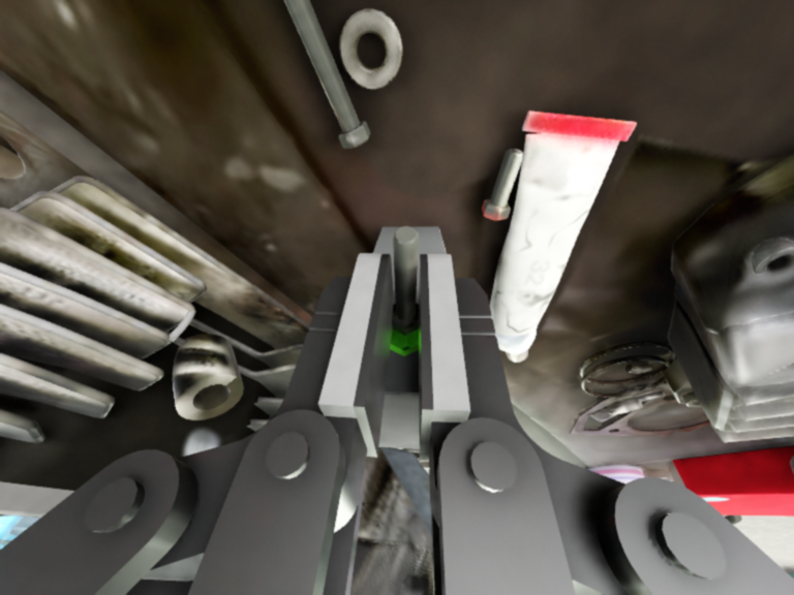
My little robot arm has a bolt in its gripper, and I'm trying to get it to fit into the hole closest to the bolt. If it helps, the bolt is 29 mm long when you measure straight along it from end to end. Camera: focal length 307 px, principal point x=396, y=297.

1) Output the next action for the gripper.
Swing the bolt's rear end 4.8 deg farther from the camera, pivoting on its leading end. Move the bolt 2.0 mm closer to the camera. Then guide it straight in.
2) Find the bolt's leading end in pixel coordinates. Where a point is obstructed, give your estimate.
x=405, y=321
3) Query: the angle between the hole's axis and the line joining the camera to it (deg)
36.6 deg
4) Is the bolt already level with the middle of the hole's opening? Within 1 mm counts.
Yes
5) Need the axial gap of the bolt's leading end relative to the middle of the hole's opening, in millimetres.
0.9 mm
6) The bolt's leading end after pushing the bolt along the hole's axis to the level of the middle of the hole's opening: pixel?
x=405, y=323
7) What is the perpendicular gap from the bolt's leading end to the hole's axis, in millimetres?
2.0 mm
